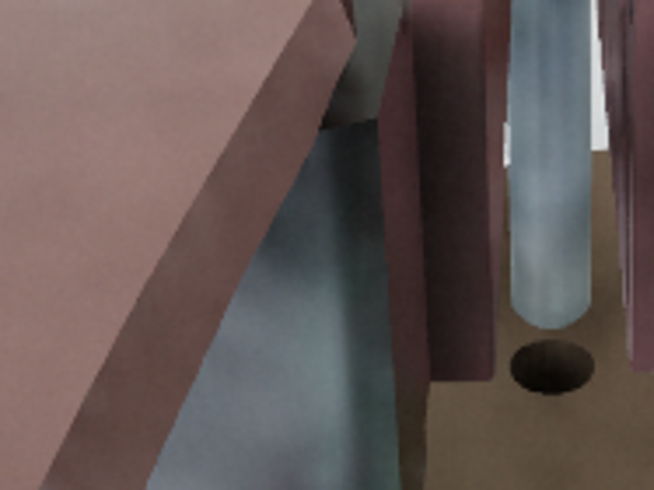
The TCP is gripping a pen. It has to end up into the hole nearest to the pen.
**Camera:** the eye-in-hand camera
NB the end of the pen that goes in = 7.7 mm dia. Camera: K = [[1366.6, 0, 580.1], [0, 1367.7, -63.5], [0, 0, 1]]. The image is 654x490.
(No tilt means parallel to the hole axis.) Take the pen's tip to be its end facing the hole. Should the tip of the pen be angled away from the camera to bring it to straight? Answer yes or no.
no
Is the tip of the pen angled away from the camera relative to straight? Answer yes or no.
yes
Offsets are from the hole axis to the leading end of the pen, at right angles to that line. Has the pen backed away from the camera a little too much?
Yes
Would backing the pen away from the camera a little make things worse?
Yes
